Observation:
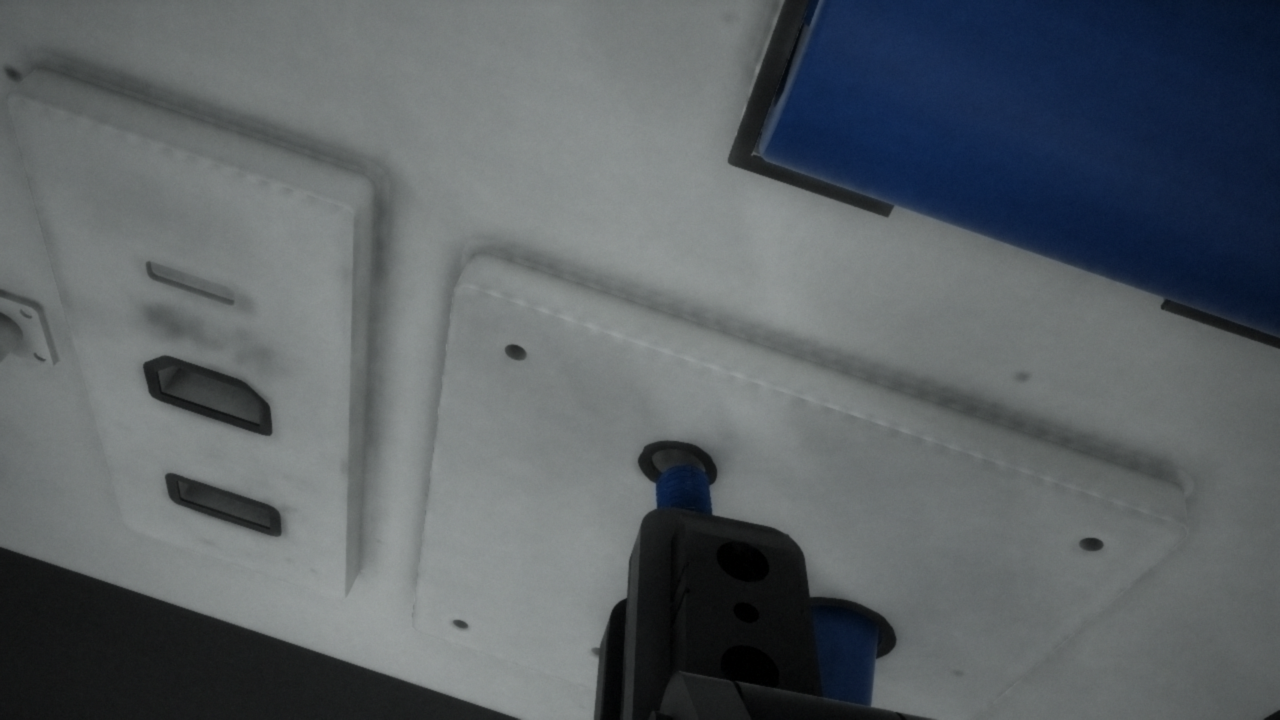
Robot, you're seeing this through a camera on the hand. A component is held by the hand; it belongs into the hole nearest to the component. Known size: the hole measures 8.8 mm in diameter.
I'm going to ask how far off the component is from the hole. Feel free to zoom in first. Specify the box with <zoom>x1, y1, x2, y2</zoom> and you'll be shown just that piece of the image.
<zoom>600, 410, 750, 560</zoom>
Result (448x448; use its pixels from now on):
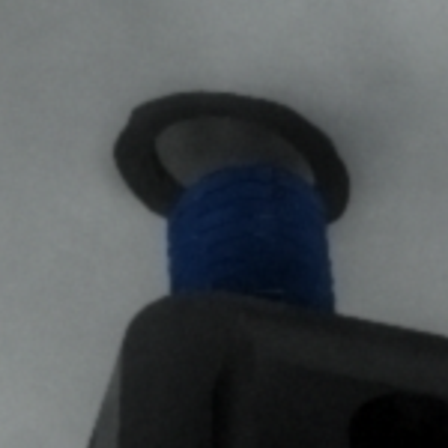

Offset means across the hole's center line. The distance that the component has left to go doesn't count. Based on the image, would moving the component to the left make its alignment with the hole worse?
No

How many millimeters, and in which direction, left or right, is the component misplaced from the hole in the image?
1.3 mm, right

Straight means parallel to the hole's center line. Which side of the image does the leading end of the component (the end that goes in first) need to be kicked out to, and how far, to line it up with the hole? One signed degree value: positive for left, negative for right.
-14°

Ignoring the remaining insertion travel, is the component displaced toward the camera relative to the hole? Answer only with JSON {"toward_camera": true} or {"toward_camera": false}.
{"toward_camera": true}

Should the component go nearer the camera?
No

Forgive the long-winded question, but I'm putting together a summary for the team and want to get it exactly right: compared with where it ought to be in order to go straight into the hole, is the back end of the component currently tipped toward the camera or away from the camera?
Toward

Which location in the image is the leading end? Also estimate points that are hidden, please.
(245, 217)

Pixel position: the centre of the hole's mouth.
(232, 170)

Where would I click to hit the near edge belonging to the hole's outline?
(245, 120)

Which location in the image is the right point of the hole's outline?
(313, 192)

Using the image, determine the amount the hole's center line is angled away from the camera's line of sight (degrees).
53

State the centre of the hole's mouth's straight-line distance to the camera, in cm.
17.2 cm

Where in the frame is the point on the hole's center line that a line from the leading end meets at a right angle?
(213, 241)

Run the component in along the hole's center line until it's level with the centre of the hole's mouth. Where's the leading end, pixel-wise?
(264, 146)
